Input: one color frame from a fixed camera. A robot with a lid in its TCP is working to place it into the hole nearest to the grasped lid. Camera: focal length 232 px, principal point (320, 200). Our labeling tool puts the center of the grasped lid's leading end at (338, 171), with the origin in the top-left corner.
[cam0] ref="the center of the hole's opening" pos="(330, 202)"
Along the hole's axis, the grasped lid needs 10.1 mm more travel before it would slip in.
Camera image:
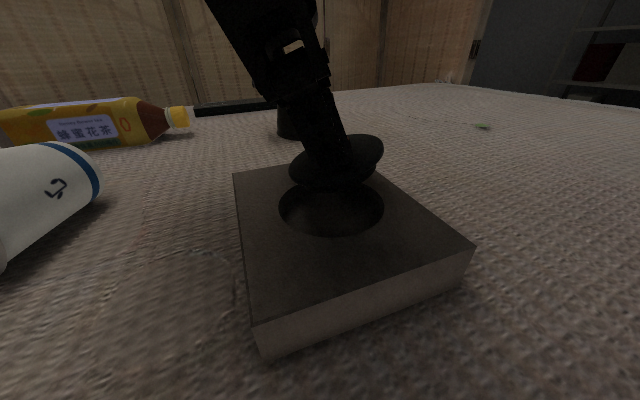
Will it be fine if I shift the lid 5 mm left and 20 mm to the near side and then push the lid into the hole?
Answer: No. Swing the lid's tail end 15.6° right, pivoting on its leading end. Then make that move, and guide it straight in.
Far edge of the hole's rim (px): (331, 177)
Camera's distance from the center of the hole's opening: 14.0 cm
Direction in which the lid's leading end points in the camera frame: [0.30, 0.79, 0.53]
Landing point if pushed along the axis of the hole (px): (338, 185)
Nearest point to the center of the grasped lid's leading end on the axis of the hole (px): (330, 187)
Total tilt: 15.6°
